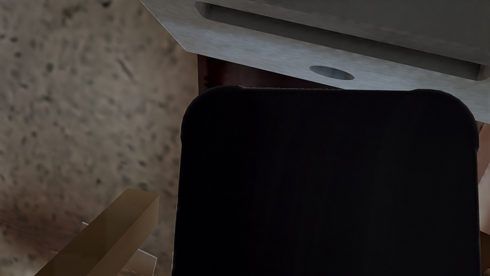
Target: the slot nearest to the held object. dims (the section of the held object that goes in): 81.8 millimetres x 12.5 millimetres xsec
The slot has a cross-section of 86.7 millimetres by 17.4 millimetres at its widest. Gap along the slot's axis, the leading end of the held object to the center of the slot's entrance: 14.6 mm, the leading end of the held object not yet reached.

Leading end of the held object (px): (326, 89)
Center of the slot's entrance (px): (338, 41)
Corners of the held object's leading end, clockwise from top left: (207, 81), (452, 86), (441, 98), (214, 92)
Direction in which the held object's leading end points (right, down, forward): [0.06, -0.98, 0.20]
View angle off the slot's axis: 74°
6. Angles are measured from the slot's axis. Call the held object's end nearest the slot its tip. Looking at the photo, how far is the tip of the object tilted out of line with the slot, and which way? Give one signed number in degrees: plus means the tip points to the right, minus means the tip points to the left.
-12°
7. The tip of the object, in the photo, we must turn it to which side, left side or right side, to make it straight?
right
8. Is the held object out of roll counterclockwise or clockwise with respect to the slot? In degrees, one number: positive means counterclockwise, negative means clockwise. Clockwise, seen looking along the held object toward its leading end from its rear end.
0
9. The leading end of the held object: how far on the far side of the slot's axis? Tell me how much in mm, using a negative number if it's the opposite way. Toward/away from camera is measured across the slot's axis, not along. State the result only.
+0.2
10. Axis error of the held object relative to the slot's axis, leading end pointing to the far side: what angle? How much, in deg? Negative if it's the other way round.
+7
